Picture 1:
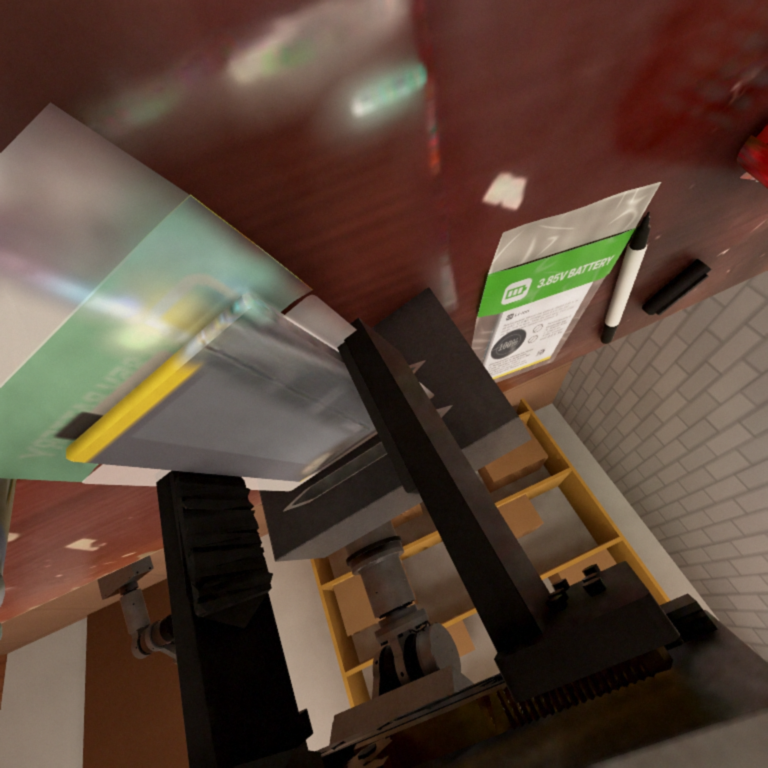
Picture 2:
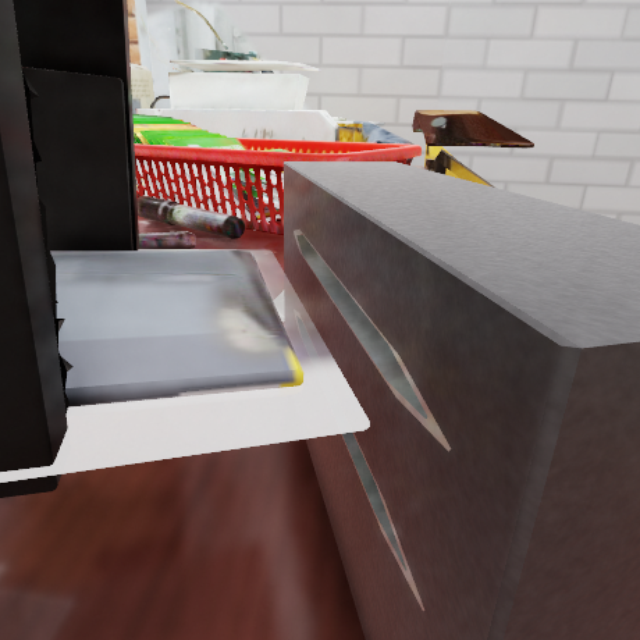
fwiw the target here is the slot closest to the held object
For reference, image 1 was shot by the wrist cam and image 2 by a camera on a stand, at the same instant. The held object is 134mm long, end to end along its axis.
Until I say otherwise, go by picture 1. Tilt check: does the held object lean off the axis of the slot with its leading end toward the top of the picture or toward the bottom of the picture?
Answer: up
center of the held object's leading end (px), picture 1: (360, 445)
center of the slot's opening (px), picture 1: (362, 461)
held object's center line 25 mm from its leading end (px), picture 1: (326, 436)
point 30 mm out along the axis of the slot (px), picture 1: (324, 448)
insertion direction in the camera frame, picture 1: [0.45, 0.34, 0.83]
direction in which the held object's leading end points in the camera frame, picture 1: [0.47, 0.28, 0.83]
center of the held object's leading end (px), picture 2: (304, 302)
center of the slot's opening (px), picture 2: (334, 288)
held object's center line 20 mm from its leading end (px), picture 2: (208, 308)
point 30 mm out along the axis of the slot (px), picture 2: (182, 298)
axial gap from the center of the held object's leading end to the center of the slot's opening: 5.4 mm
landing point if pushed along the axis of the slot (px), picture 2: (328, 301)
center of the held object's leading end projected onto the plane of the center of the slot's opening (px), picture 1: (366, 448)
